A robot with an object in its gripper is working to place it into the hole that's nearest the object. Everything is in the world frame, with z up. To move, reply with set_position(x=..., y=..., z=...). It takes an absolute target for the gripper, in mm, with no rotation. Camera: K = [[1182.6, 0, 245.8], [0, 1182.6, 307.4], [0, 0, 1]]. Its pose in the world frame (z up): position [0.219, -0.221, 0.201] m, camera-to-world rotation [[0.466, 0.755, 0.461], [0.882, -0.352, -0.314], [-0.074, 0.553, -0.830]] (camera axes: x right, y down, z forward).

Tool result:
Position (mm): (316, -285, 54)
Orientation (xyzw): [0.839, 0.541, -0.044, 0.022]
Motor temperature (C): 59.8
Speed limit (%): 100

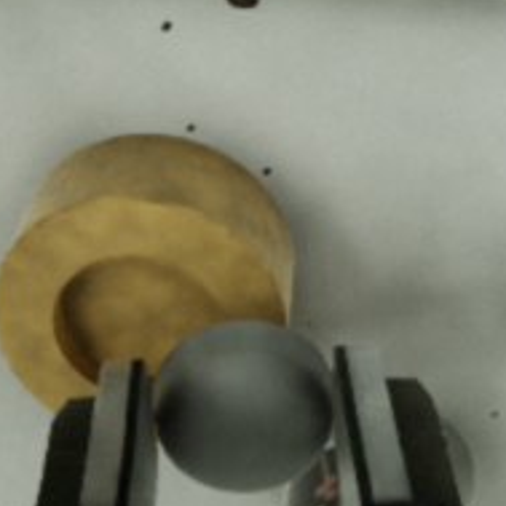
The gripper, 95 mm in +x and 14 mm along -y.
set_position(x=411, y=-299, z=54)
